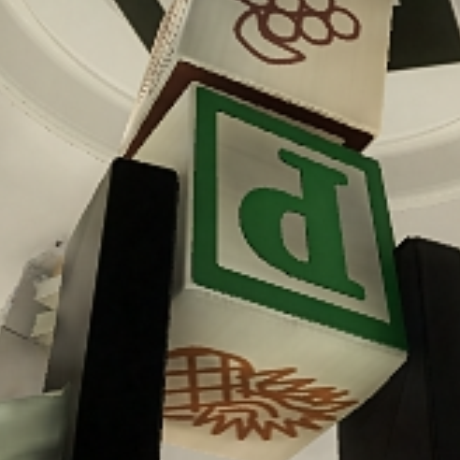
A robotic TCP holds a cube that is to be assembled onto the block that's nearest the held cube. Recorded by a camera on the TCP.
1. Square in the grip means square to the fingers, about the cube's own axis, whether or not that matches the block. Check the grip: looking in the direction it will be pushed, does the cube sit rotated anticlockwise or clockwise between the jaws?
It sits rotated clockwise between the jaws.

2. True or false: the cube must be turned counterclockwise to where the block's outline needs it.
True

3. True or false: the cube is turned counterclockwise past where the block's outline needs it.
False

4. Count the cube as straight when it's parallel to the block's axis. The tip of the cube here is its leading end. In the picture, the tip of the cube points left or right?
left

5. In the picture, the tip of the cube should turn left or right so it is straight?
right

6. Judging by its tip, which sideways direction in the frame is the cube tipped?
Left

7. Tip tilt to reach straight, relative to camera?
10° toward the camera.
